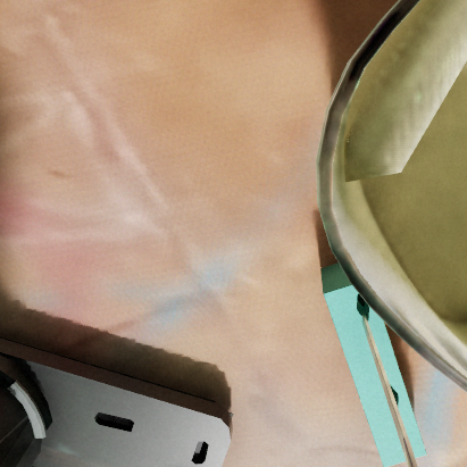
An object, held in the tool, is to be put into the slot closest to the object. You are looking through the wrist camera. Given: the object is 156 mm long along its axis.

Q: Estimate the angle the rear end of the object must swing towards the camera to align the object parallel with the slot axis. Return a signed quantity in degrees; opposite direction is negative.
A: -1
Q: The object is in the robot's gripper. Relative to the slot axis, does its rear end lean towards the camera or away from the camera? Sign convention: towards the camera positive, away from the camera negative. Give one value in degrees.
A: 1
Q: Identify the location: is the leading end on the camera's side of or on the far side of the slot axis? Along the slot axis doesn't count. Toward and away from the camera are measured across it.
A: far side
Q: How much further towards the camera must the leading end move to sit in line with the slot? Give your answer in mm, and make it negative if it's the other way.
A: 4.9
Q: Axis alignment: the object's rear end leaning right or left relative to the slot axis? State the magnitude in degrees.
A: right, 1°
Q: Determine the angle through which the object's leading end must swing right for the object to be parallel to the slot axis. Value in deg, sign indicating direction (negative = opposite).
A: 1
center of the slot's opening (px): [362, 307]
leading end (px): [364, 321]
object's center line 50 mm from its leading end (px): [381, 379]
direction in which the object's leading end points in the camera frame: [-0.06, -0.26, 0.96]
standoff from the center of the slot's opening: 1.0 mm
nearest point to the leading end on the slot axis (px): [363, 308]
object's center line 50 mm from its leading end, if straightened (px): [380, 383]
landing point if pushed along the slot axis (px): [364, 320]
